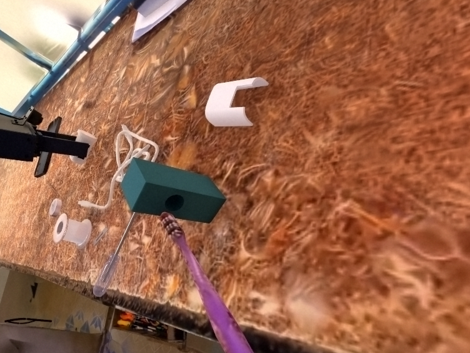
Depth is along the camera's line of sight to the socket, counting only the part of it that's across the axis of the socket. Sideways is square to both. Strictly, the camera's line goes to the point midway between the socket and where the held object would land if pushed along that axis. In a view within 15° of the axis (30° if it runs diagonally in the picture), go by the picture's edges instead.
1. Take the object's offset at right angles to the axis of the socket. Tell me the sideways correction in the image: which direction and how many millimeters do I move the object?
Right, 12.1 mm
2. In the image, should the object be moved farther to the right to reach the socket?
Yes
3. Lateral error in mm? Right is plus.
-12.1 mm
